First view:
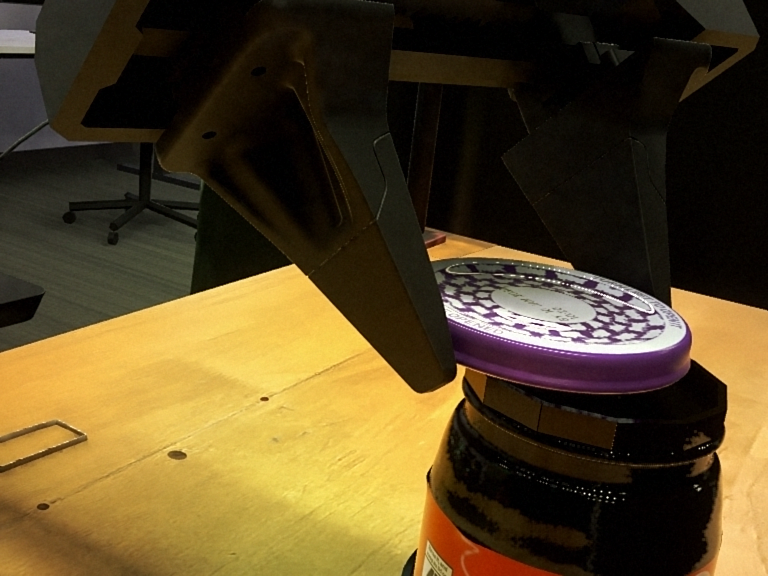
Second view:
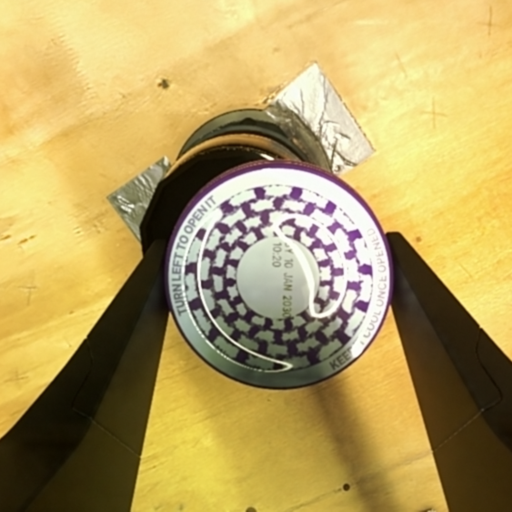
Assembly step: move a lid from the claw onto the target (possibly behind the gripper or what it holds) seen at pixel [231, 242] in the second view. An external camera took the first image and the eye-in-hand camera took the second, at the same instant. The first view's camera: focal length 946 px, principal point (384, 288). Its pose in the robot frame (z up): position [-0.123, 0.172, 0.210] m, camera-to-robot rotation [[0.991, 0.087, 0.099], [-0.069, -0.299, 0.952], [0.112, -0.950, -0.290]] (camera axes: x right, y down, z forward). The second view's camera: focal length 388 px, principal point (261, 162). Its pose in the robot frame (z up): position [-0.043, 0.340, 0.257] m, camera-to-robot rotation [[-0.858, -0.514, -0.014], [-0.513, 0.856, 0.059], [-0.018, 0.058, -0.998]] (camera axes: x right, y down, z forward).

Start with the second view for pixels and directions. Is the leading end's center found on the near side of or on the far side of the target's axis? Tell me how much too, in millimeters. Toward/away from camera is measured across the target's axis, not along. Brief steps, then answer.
The second view: leading end at (277, 270), target at (231, 242)
The first view: leading end at (537, 331), target at (597, 367)
Let g be the gap along the axis, d the offset away from the second view's camera, and s the offset to the right in the second view
s ≈ 15.6 mm
In the second view it looks 3.3 mm out along the axis: 0.27 g + 0.94 d - 0.21 s = 3.3
In the first view it looks 5.4 mm out along the axis: 0.94 g + 0.24 d - 0.23 s = 5.4
Solving: g = 8.4 mm, d = 4.6 mm
Answer: Far side, 4.6 mm
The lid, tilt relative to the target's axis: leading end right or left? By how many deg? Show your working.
Leading end at (277, 270)
10 mm back along its center line: (278, 281)
If it were straight, that would be at (278, 282)
The difference has a component of 0.4 px left
At about 3.61 px/mm, that's 0.4 / 3.61 = 0.1 mm
Its tail end leans asin(0.1 / 10) = 1° that way, so its leading end points right
Answer: Right, 1°
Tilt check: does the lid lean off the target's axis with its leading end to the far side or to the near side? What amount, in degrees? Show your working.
Leading end at (277, 270)
10 mm back along its center line: (278, 281)
If it were straight, that would be at (278, 282)
The difference has a component of 0.8 px to the near side
At about 3.54 px/mm, that's 0.8 / 3.54 = 0.2 mm
Its tail end leans asin(0.2 / 10) = 1° that way, so its leading end points to the far side
Answer: Far side, 1°
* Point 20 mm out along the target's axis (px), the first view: (612, 286)
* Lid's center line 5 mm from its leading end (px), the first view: (541, 310)
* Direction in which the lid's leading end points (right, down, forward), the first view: [-0.13, 0.94, 0.30]
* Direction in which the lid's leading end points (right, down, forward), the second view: [0.03, -0.03, 1.00]
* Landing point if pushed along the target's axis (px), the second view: (277, 261)
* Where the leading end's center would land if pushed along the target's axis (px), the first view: (532, 365)
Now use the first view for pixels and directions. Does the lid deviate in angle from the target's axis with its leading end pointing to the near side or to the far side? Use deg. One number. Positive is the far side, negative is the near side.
0
